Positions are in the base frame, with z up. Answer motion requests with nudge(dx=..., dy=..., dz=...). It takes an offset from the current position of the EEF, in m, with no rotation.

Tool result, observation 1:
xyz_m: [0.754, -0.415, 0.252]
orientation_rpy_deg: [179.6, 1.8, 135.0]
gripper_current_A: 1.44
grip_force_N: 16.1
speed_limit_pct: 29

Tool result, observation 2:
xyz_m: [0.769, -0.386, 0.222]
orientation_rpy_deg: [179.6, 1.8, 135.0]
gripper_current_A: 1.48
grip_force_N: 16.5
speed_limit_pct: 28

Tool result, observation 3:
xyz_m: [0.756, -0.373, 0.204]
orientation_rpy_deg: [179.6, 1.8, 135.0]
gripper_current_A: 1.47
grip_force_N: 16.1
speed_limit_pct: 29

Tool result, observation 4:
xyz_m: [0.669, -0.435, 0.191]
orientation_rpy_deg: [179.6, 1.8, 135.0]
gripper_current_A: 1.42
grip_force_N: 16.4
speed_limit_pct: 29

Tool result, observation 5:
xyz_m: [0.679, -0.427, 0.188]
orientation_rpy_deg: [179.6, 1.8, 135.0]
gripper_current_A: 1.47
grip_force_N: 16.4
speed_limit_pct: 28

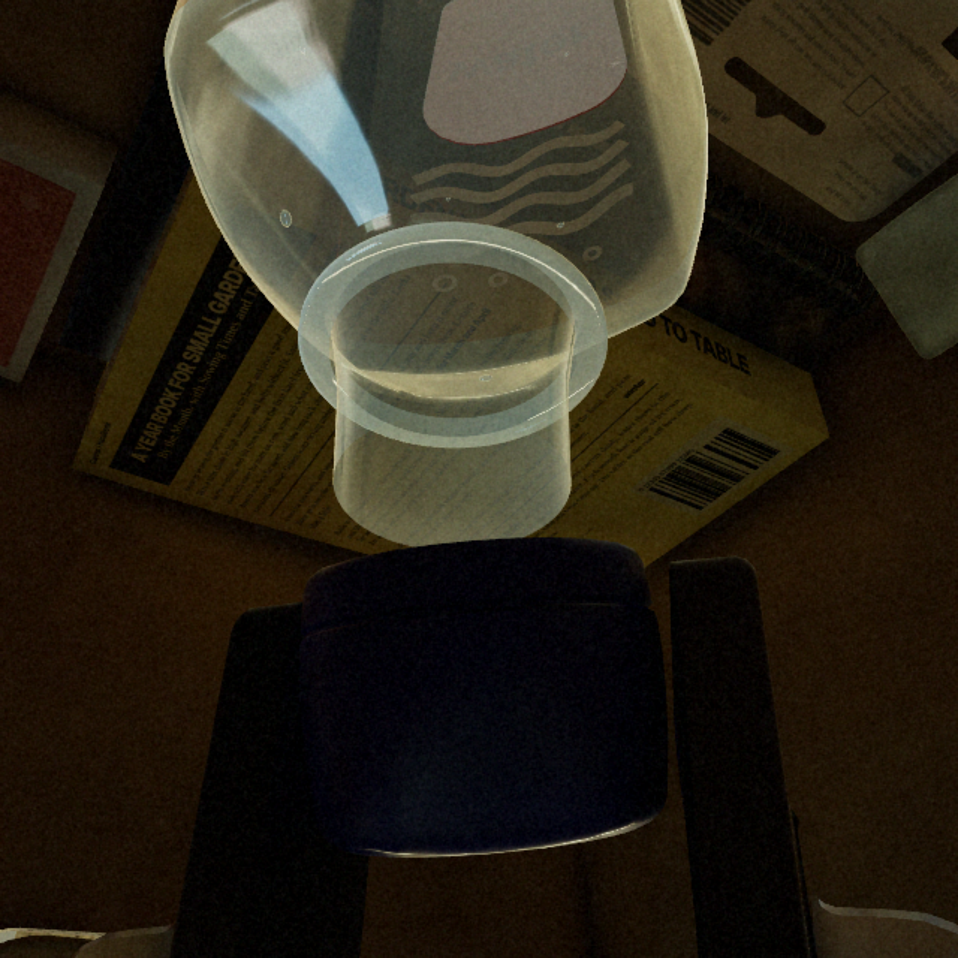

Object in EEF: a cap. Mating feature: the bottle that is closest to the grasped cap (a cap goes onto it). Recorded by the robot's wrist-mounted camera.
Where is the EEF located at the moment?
[0.679, -0.427, 0.188]
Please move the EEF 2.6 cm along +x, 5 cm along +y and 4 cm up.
nudge(dx=0.026, dy=0.050, dz=0.040)
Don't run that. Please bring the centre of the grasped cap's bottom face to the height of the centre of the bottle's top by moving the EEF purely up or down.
nudge(dx=0.000, dy=0.000, dz=-0.009)
